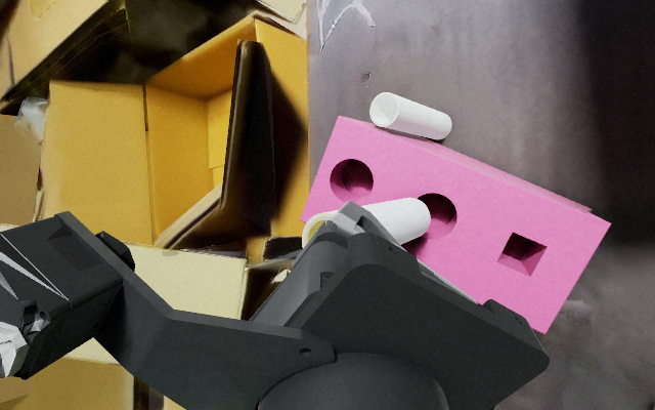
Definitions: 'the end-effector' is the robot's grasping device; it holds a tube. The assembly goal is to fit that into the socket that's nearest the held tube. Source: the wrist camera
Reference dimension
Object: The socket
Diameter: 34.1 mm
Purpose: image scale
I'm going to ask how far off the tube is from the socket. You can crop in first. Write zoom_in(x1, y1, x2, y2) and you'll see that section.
zoom_in(340, 160, 480, 300)
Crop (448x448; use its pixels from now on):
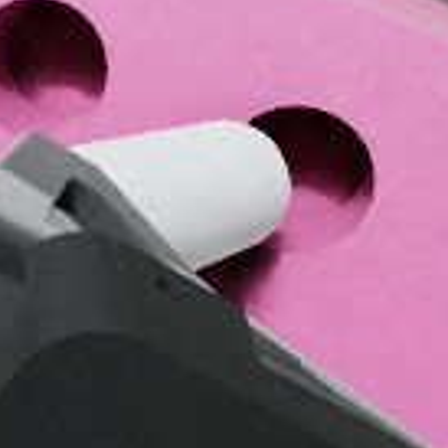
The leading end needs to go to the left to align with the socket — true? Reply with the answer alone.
No
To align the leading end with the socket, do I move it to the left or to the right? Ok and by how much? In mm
15 mm right
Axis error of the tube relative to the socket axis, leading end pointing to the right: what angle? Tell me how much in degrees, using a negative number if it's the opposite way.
16
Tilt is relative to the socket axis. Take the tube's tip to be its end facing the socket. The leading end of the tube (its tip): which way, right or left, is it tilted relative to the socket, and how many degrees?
Right, 16°
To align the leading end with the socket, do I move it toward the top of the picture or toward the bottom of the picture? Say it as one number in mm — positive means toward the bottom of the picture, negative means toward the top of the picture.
0
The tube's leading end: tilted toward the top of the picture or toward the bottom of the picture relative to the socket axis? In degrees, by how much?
3° down
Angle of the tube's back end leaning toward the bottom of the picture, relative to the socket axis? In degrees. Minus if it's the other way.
-3
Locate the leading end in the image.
[226, 185]
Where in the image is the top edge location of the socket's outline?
[299, 105]
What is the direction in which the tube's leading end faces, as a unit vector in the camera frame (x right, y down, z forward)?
[0.54, -0.08, 0.84]
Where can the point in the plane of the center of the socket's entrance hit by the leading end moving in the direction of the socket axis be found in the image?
[230, 176]
